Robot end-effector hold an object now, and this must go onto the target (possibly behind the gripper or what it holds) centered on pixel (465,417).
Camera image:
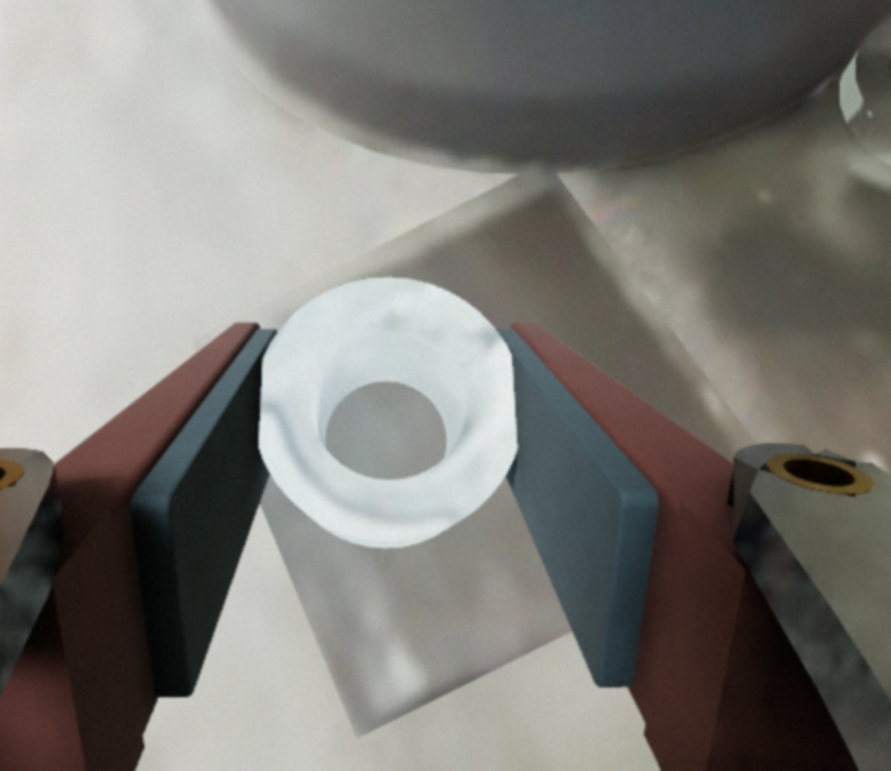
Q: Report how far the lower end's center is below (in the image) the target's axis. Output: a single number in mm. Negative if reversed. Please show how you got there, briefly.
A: Lower end at (386,439), target at (465,417)
Gap along the axis ≈ 6.5 mm
Pushed straight on, it lands at (391,447)
Its miss has a component of 27.1 px toward the bottom of the picture
Scale that way ≈ 5.15 px/mm
Offset = 27.1 / 5.15 = 5.3 mm
=> 5.3
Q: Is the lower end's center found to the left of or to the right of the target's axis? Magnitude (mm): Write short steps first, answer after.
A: Lower end at (386,439), target at (465,417)
Gap along the axis ≈ 6.5 mm
Pushed straight on, it lands at (391,447)
Its miss has a component of 74.1 px to the left
Scale that way ≈ 5.25 px/mm
Offset = 74.1 / 5.25 = 14.1 mm
=> left, 14.1 mm
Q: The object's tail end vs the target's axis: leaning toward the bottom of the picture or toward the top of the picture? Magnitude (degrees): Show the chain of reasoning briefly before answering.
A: Lower end at (386,439)
20 mm back along its center line: (388,413)
If it were straight, that would be at (363,410)
The difference has a component of 3.3 px toward the bottom of the picture
At about 6.39 px/mm, that's 3.3 / 6.39 = 0.5 mm
Its tail end leans asin(0.5 / 20) = 1° that way, so its lower end points toward the top of the picture
=> down, 1°
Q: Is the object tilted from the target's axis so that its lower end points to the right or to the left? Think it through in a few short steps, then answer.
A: Lower end at (386,439)
20 mm back along its center line: (388,413)
If it were straight, that would be at (363,410)
The difference has a component of 24.3 px to the right
At about 6.51 px/mm, that's 24.3 / 6.51 = 3.7 mm
Its tail end leans asin(3.7 / 20) = 11° that way, so its lower end points to the left
=> left
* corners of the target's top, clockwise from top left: (191,340), (557,154), (809,514), (350,747)
